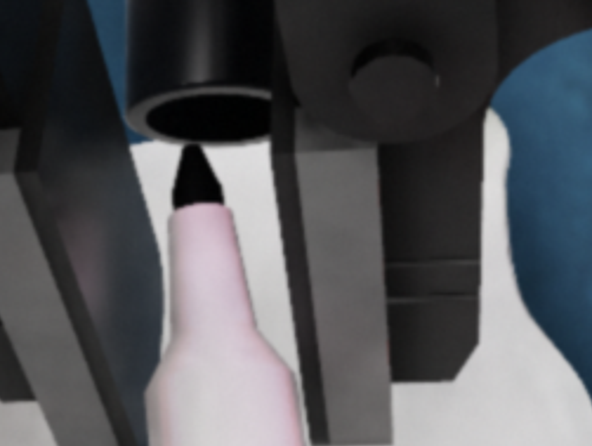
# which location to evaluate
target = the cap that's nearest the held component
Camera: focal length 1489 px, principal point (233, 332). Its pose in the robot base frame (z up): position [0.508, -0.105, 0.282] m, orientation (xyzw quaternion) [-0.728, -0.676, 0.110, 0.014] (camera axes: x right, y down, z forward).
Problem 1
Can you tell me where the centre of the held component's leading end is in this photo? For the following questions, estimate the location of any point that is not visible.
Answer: (191, 147)
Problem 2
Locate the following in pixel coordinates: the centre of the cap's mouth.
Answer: (218, 119)
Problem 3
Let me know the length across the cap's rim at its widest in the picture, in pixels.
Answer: 145 px
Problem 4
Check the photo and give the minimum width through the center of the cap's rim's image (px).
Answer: 49 px
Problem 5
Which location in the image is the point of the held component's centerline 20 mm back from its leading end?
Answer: (220, 385)
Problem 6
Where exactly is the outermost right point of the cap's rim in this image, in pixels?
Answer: (291, 118)
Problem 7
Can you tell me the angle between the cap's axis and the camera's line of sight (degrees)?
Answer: 71°
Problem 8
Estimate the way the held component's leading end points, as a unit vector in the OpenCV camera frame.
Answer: [-0.12, -0.94, 0.31]
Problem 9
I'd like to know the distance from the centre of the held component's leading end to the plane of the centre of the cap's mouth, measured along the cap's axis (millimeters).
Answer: 4.5 mm
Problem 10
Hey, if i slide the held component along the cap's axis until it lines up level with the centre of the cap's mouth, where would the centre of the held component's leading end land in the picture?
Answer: (191, 94)
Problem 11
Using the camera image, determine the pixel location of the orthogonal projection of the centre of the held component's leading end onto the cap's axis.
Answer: (219, 170)
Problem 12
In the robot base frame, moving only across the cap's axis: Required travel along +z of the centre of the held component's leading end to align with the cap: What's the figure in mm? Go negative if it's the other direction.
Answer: -6.2
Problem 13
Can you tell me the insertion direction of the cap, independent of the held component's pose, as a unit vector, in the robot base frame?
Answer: [-1.00, 0.04, -0.02]
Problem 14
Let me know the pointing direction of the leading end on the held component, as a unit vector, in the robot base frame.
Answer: [-0.99, -0.08, -0.12]
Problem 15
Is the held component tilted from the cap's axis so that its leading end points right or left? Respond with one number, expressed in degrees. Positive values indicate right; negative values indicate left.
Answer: -6
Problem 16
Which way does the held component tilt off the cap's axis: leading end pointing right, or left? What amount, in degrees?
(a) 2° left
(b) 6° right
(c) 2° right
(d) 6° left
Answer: d
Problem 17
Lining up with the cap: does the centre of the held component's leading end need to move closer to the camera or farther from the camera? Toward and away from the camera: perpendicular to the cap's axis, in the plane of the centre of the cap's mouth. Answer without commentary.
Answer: Farther
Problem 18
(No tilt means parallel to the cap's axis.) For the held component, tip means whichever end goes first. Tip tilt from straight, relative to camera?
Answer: 7° away from the camera.
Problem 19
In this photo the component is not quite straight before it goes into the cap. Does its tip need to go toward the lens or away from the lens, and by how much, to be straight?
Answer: Toward the lens, 7°
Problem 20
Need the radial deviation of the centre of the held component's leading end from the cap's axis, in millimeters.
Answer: 6.4 mm
